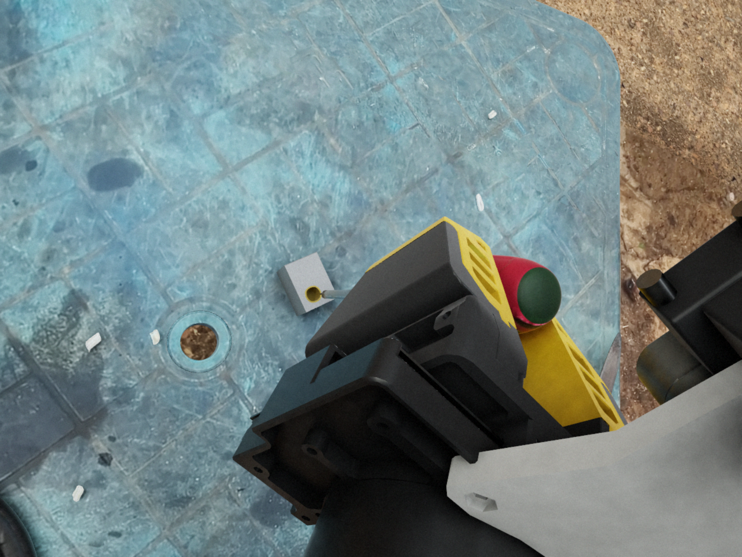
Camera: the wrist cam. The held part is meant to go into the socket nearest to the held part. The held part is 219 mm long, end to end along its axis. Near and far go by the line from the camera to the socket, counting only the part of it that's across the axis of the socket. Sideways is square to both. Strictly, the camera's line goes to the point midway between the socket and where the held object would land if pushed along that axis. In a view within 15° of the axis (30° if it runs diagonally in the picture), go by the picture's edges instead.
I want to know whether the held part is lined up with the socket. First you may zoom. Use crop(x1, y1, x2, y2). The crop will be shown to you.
crop(260, 240, 360, 340)
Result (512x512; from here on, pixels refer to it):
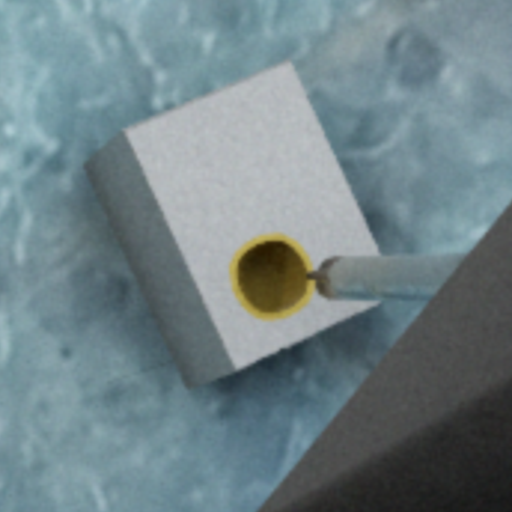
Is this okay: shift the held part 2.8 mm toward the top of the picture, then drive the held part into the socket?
Not yet. Tilt the held part's tail end 8° toward the top of the picture, pivoting on its leading end. Then make that move, and guide it straight in.
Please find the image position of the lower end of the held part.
(317,277)
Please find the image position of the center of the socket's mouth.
(272,276)
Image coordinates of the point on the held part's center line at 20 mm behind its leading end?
(366,278)
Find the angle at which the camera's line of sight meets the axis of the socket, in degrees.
17°
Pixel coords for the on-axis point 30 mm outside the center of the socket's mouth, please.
(331,247)
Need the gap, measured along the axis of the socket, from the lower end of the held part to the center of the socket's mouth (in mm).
14.9 mm
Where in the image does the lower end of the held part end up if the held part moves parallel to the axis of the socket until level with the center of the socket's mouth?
(288,291)
